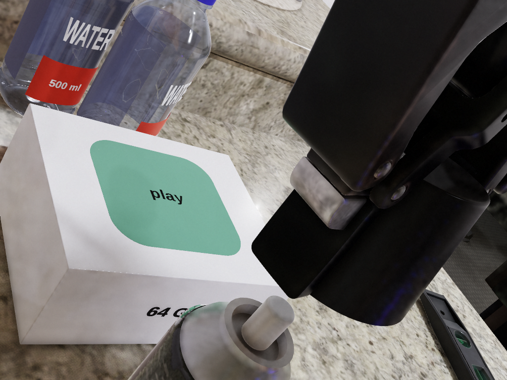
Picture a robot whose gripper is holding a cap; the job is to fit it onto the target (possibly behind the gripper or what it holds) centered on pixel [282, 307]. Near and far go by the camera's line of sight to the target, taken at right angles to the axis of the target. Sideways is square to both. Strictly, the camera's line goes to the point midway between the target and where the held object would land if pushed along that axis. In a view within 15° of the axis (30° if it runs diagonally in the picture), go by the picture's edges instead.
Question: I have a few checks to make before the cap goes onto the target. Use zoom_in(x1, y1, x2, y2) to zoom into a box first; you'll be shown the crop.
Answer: zoom_in(210, 180, 410, 380)
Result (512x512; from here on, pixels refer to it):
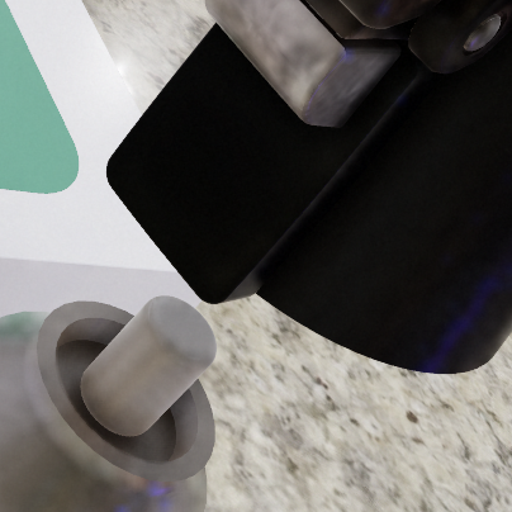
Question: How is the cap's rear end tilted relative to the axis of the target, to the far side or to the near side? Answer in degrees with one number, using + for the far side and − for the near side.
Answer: 3
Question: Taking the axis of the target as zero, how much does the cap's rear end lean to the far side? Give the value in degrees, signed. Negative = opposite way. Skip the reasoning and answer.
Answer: 3
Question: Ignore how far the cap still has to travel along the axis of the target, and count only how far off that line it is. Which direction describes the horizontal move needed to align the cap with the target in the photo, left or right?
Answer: Left
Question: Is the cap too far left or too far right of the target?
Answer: right
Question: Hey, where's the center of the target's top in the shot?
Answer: (185, 326)
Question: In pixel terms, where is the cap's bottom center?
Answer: (325, 230)
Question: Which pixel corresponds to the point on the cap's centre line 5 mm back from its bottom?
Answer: (345, 200)
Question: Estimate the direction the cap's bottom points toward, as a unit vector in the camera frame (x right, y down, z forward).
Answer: [-0.45, 0.81, 0.38]
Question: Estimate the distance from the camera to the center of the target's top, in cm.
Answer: 20.8 cm
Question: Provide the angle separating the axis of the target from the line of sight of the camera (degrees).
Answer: 56°
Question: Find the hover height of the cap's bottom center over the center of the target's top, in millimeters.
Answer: 24.4 mm
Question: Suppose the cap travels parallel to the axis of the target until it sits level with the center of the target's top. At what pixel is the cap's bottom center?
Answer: (215, 343)
